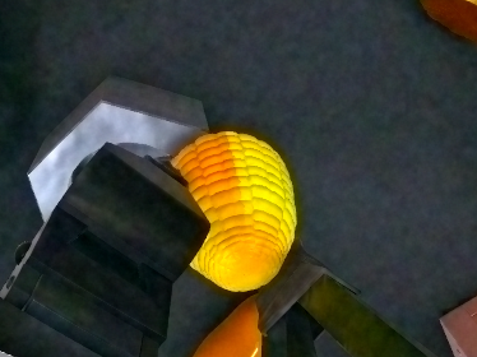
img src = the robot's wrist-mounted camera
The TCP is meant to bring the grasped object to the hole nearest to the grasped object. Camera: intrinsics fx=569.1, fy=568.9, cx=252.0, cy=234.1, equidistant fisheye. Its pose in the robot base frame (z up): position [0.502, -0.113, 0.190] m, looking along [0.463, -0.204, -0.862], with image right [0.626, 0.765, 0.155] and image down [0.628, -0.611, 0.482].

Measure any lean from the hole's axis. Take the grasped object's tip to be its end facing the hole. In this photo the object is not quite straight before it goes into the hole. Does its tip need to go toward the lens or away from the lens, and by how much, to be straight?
Away from the lens, 11°

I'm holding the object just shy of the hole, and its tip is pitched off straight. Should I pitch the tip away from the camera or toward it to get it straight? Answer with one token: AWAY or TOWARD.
AWAY

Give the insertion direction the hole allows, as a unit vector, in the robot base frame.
[0.00, 0.00, -1.00]

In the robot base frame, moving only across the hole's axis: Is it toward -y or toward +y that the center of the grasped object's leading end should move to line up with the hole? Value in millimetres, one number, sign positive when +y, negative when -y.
-25.8

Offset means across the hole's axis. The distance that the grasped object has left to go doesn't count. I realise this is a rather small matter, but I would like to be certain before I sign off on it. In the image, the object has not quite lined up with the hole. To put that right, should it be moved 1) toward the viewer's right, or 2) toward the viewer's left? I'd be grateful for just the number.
2

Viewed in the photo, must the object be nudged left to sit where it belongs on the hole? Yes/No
Yes

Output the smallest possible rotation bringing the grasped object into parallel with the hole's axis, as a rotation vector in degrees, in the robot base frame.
[-6, -9, 0]

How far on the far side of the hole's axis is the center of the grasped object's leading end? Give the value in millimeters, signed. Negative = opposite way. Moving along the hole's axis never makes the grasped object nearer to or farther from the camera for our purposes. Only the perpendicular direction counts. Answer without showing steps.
-4.9

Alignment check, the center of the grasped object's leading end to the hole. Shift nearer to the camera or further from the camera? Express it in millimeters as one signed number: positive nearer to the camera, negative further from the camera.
-4.9

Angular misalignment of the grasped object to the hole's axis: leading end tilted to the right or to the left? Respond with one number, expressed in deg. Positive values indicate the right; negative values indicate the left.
-1

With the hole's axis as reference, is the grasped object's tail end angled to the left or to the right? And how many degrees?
right, 1°
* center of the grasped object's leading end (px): (224, 182)
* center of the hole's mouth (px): (129, 201)
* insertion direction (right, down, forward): [-0.16, -0.48, 0.86]
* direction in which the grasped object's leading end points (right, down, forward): [-0.18, -0.63, 0.75]
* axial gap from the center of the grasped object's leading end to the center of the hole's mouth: 3.4 mm
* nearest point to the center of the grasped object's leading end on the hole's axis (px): (128, 206)
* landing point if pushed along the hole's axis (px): (223, 178)
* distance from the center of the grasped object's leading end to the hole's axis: 29.4 mm
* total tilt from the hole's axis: 11°
